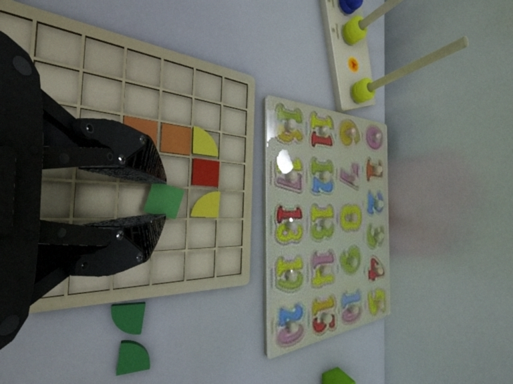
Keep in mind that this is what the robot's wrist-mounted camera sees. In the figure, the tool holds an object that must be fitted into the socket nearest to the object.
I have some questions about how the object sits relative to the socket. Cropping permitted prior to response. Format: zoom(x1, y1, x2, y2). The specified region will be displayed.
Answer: zoom(100, 140, 200, 240)
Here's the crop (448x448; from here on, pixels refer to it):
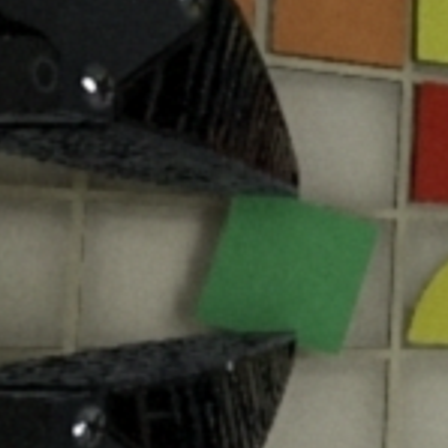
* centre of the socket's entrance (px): [324, 281]
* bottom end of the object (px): [286, 270]
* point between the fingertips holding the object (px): [275, 264]
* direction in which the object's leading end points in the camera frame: [-0.55, 0.04, 0.83]
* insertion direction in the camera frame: [-0.46, 0.02, 0.89]
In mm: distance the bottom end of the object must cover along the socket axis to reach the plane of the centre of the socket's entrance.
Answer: Hard to tell when looking along the axis: roughly 0 to 20 mm. A look from the side would settle it.
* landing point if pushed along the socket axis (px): [279, 270]
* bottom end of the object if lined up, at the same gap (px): [334, 283]
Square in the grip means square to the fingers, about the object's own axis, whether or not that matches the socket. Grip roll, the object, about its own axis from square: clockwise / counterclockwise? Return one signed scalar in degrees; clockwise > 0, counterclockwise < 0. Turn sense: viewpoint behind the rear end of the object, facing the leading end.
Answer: 16
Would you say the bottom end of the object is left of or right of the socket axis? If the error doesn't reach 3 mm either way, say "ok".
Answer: left
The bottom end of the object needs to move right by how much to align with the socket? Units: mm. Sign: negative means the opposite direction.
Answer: 9
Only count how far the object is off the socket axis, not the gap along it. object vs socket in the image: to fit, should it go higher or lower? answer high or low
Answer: low
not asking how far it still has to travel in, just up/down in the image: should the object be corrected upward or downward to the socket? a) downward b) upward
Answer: a
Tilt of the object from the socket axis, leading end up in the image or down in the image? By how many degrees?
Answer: Can't tell exactly from this view: probably between 21 degrees up and 10 degrees down. A closer look or another angle would help.
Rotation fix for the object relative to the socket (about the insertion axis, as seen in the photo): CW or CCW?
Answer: CCW
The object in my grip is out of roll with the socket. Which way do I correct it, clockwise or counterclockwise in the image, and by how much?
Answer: Counterclockwise, by 15°.
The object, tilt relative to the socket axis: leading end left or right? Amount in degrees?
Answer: Unclear from this view: somewhere between 31 degrees left and 2 degrees left. A closer look or another angle would help.
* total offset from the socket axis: 9 mm
